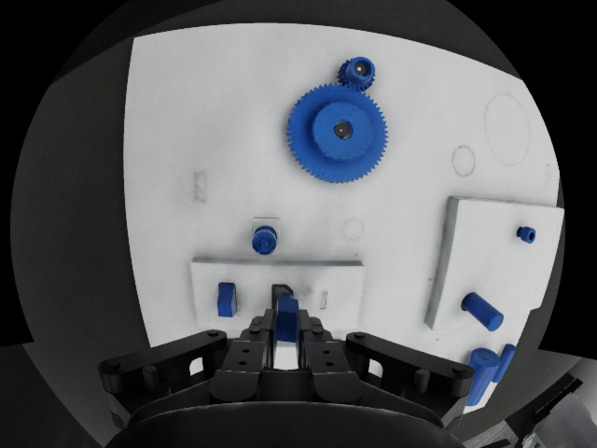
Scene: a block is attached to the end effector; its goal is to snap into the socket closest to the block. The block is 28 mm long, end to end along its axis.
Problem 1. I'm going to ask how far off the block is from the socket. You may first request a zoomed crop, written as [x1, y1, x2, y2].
[240, 260, 340, 360]
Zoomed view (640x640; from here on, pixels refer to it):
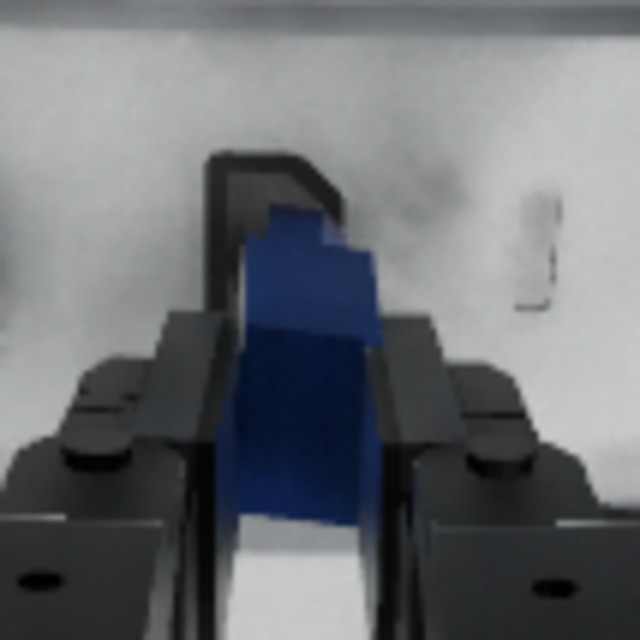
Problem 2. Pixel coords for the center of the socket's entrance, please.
(273, 253)
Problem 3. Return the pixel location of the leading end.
(299, 281)
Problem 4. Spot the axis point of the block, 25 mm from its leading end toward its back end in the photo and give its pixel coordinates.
(298, 413)
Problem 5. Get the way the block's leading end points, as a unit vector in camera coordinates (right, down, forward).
[-0.04, -0.21, 0.98]
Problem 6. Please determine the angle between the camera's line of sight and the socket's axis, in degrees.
29°
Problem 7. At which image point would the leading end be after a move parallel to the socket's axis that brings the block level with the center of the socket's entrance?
(298, 269)
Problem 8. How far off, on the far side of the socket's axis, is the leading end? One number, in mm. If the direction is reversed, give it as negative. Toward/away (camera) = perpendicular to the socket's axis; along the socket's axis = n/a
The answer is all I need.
2.0
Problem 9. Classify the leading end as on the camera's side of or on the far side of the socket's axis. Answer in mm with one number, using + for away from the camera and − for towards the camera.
2.0
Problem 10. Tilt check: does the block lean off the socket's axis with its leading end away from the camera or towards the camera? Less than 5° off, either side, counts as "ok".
ok
